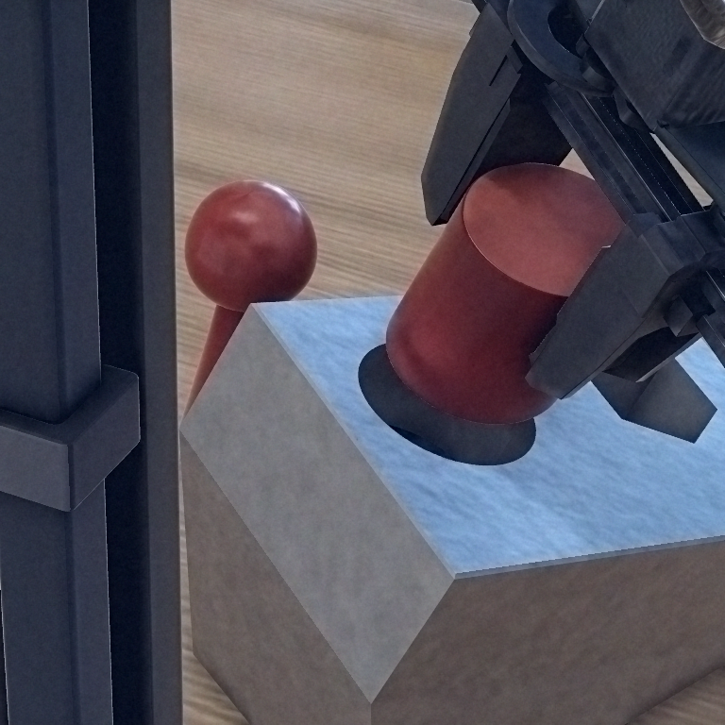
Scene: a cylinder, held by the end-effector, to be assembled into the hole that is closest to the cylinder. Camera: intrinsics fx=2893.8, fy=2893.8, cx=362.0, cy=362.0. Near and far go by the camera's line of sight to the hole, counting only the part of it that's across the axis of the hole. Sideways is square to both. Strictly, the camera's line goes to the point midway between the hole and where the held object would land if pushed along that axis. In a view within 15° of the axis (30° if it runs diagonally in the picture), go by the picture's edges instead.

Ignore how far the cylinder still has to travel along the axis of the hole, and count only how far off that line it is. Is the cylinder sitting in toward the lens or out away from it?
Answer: out

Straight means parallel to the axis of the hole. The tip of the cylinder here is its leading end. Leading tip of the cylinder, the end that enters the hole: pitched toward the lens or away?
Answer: Away

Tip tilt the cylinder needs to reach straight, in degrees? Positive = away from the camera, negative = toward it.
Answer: -11.5°
